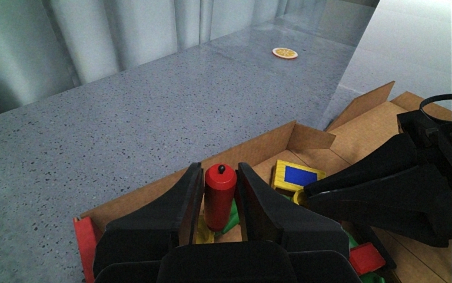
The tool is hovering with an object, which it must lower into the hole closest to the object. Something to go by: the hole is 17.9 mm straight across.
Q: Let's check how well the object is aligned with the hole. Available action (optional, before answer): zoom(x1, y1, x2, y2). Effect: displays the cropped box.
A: zoom(160, 170, 260, 270)
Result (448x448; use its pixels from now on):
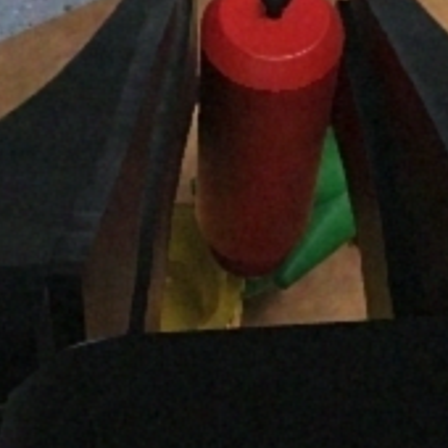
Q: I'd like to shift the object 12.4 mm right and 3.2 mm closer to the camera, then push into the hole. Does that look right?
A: No. That move goes the wrong way. Move the object 12.4 mm left and 3.2 mm closer to the camera. Then slide it straight in.
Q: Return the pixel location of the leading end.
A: (249, 242)
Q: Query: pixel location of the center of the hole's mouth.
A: (162, 276)
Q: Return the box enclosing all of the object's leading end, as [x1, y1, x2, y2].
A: [208, 203, 290, 283]
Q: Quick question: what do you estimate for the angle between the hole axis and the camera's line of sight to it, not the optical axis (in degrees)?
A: 24
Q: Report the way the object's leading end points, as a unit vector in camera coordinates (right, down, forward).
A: [-0.08, 0.73, 0.68]
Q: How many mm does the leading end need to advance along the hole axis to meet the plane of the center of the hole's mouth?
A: 5.1 mm
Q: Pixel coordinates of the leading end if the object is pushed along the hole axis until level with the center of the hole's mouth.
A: (247, 257)
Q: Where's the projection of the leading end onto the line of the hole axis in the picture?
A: (162, 261)
